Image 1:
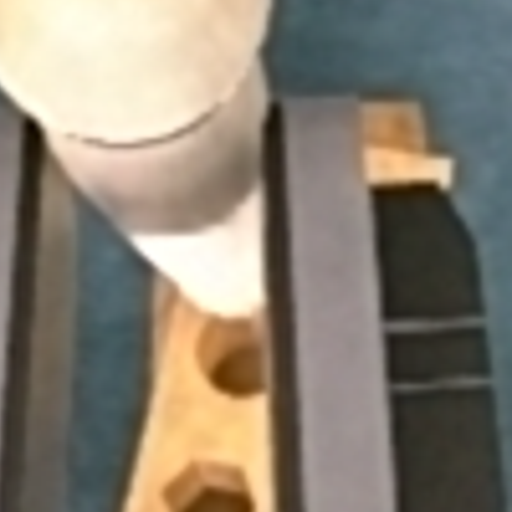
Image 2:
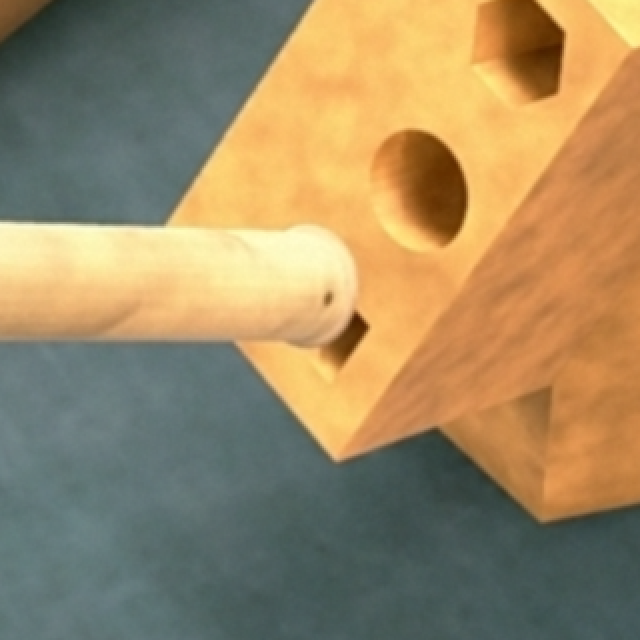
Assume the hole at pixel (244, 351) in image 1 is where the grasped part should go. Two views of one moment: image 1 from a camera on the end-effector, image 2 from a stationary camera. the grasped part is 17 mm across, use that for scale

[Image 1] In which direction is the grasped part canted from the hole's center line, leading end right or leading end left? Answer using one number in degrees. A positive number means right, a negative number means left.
-1

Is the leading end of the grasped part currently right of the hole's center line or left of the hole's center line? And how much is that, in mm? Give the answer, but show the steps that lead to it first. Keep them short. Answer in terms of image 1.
Leading end at [226, 264], hole at [244, 351]
Gap along the axis ≈ 21.6 mm
Pushed straight in, it lands at [233, 297]
Its miss has a component of 9.2 px left
Scale that way ≈ 5.55 px/mm
Offset = 9.2 / 5.55 = 1.7 mm
So: 1.7 mm left

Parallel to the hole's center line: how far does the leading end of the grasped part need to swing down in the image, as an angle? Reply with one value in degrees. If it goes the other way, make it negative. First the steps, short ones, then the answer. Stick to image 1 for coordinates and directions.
Leading end at [226, 264]
50 mm back along its center line: [217, 244]
If it were straight, that would be at [207, 167]
The difference has a component of 73.9 px down in the image
At about 6.52 px/mm, that's 73.9 / 6.52 = 11.3 mm
Its tail end leans asin(11.3 / 50) = 13° that way, so its leading end points up in the image
So: 13

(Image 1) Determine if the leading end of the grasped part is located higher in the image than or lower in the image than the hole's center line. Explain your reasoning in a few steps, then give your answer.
Leading end at [226, 264], hole at [244, 351]
Gap along the axis ≈ 21.6 mm
Pushed straight in, it lands at [233, 297]
Its miss has a component of 54.6 px up in the image
Scale that way ≈ 5.25 px/mm
Offset = 54.6 / 5.25 = 10.4 mm
So: Higher

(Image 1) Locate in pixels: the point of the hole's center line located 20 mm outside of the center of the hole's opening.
[238, 324]

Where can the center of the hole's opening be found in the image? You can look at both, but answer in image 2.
[418, 190]

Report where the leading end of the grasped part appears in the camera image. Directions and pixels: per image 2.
[307, 287]

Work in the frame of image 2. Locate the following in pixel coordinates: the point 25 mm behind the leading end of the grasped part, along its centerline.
[202, 285]

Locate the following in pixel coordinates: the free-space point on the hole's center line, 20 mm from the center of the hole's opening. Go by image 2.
[329, 216]

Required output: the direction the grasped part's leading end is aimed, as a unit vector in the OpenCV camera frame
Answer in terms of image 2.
[0.55, 0.05, 0.83]

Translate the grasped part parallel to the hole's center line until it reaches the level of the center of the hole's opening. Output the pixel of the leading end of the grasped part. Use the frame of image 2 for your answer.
[403, 257]
